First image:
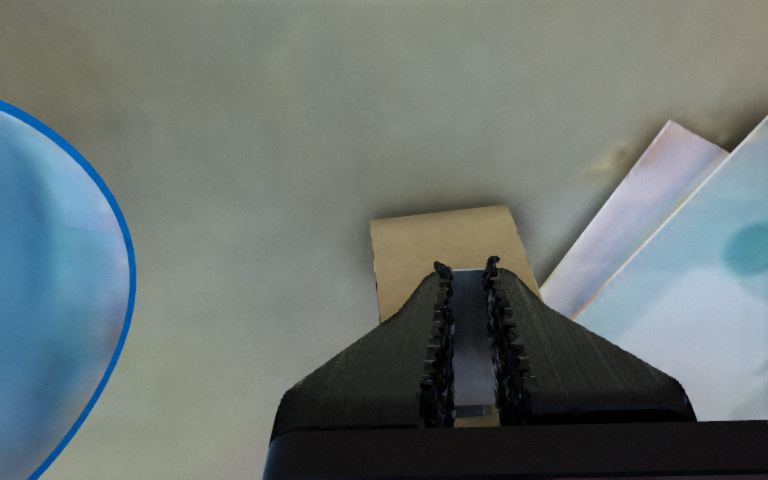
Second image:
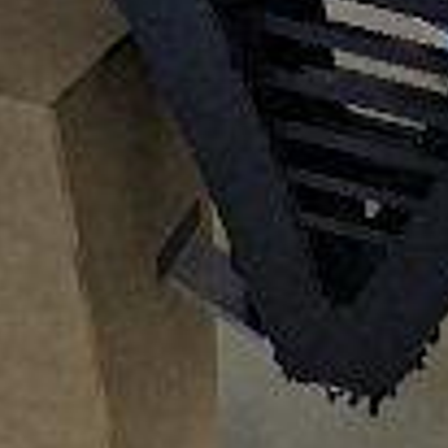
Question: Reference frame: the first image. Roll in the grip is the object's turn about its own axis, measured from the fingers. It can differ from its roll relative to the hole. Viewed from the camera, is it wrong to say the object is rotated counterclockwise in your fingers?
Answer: No
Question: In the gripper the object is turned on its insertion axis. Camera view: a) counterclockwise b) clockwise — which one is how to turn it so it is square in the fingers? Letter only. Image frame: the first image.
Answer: b
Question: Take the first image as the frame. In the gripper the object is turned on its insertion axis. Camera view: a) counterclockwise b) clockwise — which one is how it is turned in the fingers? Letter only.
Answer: a
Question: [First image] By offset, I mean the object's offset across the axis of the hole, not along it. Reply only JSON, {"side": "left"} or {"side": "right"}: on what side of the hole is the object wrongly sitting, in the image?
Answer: {"side": "right"}
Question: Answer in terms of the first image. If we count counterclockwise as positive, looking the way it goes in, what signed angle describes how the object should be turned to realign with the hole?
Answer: 4°
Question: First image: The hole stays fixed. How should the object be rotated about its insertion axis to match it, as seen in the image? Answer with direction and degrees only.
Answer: counterclockwise 4 degrees
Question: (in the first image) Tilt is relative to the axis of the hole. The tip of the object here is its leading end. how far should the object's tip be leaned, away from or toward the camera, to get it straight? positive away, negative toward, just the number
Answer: +24°
